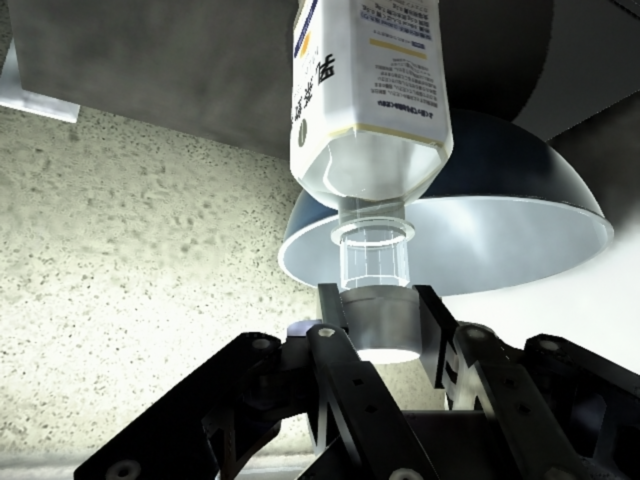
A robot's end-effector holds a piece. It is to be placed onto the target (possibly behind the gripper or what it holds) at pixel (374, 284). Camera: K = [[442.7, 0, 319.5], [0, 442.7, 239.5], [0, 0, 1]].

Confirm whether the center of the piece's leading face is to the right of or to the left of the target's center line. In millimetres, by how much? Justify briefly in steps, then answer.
Leading end at (376, 298), target at (374, 284)
Gap along the axis ≈ 5.7 mm
Pushed straight on, it lands at (375, 283)
Its miss has a component of 1.1 px to the right
Scale that way ≈ 2.65 px/mm
Offset = 1.1 / 2.65 = 0.4 mm
Final answer: 0.4 mm right
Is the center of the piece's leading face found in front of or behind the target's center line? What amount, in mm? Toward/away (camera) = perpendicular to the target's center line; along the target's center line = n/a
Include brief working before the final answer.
Leading end at (376, 298), target at (374, 284)
Gap along the axis ≈ 5.7 mm
Pushed straight on, it lands at (375, 283)
Its miss has a component of 1.2 px toward the viewer
Scale that way ≈ 0.67 px/mm
Offset = 1.2 / 0.67 = 1.8 mm
Final answer: 1.8 mm in front
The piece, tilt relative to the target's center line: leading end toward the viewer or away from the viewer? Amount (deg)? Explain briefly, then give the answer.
If it were straight, the piece would be seen about 77° from end-on
It's seen about 72° from end-on
Its rear end leans 77 - 72 = 5° toward the viewer, so its leading end points away from the viewer
Final answer: 5° away
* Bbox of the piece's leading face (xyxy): [333, 284, 419, 310]
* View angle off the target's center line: 75°
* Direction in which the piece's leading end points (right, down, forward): [0.00, -0.90, 0.43]
